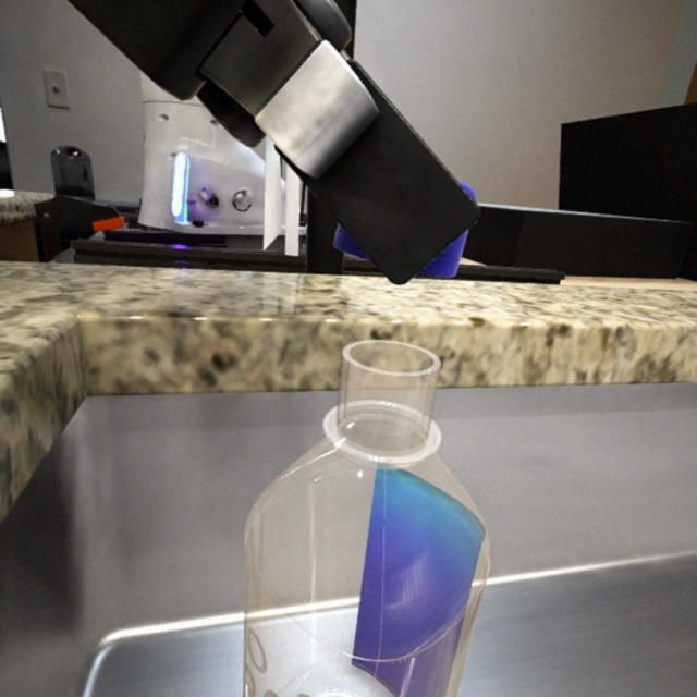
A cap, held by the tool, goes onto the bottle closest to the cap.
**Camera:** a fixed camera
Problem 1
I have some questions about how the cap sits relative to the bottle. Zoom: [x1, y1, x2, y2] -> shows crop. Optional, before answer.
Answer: [270, 200, 480, 410]
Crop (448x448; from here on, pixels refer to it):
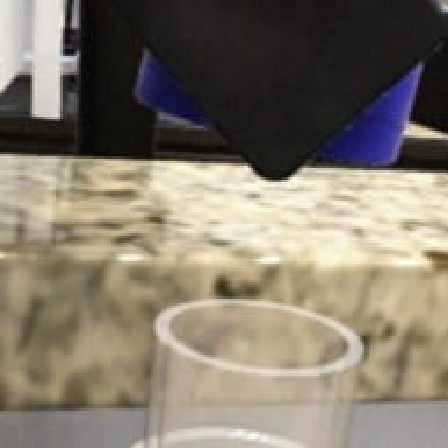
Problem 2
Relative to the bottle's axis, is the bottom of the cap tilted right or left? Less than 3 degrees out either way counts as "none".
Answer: Left
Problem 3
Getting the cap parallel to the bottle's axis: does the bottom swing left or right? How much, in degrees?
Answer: Right, 8.1 degrees
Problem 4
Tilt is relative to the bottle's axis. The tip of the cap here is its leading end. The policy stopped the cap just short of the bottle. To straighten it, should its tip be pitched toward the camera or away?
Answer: Its tip should be pitched away from the camera.
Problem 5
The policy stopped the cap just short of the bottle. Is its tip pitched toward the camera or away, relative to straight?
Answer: Its tip is pitched toward the camera.
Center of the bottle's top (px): [258, 333]
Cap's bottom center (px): [263, 128]
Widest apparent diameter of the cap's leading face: 267 px
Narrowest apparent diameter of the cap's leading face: 28 px
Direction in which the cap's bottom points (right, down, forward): [-0.23, 0.92, 0.31]
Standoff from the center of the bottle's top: 24.3 mm
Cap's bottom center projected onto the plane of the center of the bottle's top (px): [239, 331]
